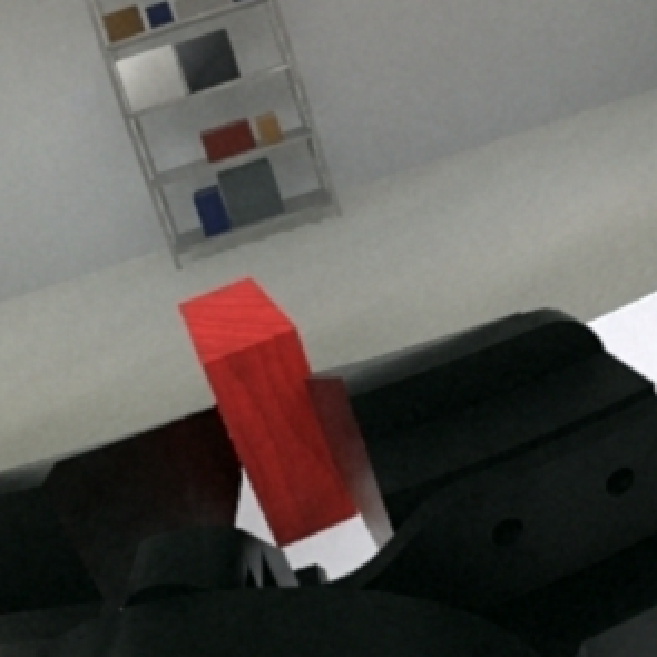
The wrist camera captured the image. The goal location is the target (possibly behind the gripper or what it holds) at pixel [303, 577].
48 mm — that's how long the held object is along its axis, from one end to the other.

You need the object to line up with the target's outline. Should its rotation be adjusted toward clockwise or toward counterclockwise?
It should be adjusted toward clockwise.

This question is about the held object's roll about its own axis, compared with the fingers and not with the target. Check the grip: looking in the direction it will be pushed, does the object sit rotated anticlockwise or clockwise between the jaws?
It sits rotated anticlockwise between the jaws.

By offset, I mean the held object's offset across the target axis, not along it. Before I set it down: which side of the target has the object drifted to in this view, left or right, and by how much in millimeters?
Right, 6.4 millimeters

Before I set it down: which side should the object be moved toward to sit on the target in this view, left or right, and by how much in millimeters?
Left, 6.4 millimeters

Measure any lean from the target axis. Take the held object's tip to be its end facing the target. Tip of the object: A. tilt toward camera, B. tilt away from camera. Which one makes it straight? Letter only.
B

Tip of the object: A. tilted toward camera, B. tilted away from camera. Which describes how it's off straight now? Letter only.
A

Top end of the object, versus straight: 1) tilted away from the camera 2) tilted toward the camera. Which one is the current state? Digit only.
1
